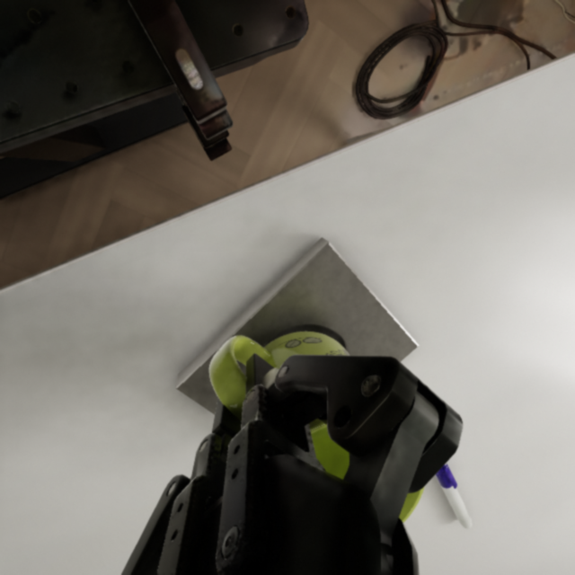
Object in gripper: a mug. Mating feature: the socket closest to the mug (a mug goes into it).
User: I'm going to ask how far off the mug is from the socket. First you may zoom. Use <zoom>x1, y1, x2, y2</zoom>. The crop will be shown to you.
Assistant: <zoom>140, 220, 410, 490</zoom>
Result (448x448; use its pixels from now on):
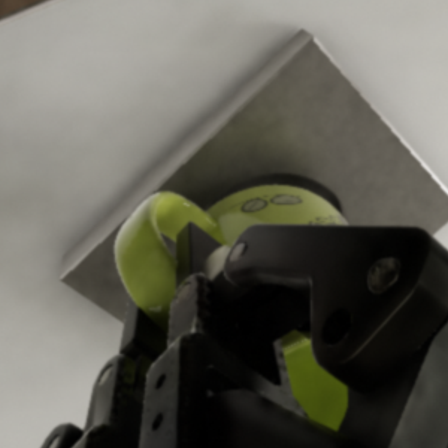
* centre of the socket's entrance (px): (270, 251)
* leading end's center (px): (266, 269)
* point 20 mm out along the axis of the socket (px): (280, 276)
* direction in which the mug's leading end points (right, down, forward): [-0.18, -0.28, 0.94]
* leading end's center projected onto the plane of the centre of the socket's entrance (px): (255, 242)

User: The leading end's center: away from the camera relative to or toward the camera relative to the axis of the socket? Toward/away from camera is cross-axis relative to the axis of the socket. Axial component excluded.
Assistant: toward

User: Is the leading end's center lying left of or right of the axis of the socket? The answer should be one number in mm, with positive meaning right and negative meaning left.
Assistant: -5

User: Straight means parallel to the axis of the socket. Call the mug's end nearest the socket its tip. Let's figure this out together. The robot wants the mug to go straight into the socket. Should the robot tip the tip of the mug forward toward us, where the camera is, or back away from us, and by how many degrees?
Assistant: Forward toward us, 3 degrees.

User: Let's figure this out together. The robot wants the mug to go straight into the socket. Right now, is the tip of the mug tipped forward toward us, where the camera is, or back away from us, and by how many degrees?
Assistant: Back away from us, 3 degrees.
